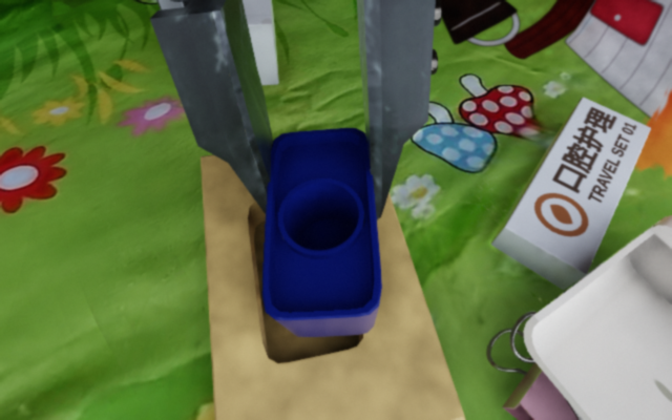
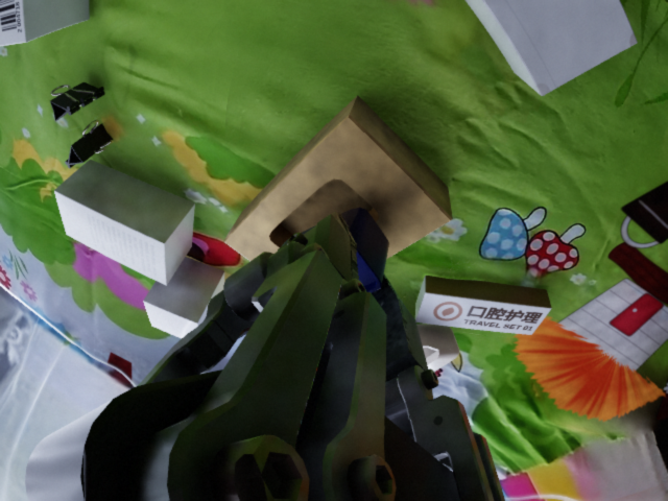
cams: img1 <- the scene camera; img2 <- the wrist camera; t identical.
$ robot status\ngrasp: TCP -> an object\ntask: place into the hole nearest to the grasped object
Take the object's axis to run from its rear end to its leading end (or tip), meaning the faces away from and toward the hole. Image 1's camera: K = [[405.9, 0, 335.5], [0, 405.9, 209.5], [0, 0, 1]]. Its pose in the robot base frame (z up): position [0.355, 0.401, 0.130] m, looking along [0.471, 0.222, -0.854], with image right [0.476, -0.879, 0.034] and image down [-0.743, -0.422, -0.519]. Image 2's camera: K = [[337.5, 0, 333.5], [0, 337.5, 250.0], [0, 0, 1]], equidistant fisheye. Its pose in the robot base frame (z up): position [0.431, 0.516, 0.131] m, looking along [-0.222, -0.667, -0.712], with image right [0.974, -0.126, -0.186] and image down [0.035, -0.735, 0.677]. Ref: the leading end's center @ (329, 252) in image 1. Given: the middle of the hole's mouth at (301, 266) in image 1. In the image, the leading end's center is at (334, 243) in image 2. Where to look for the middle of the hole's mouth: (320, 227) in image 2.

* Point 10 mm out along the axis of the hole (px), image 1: (300, 251)
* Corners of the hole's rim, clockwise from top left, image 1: (245, 201), (330, 188), (369, 345), (264, 367)
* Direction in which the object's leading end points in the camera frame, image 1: [0.08, 0.47, 0.88]
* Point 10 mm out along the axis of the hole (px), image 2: (314, 243)
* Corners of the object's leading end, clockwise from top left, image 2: (281, 240), (363, 201), (394, 246), (311, 276)
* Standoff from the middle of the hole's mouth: 3 mm
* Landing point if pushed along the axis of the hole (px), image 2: (336, 238)
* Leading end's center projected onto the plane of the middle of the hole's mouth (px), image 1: (329, 257)
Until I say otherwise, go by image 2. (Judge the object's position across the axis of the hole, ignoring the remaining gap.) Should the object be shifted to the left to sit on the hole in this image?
Yes
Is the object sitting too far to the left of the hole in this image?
No
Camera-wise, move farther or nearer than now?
Nearer
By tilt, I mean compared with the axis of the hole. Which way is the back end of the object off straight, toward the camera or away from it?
Toward the camera, by 2°.
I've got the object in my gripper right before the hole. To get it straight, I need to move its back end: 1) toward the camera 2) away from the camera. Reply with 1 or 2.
2
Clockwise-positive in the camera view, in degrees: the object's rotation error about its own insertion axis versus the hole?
10°
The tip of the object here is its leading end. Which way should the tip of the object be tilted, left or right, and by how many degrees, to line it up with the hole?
Left, 7 degrees
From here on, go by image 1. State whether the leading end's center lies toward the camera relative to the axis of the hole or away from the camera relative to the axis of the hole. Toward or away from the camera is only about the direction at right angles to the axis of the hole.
Away
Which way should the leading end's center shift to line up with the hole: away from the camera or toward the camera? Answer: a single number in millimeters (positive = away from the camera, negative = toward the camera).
-2
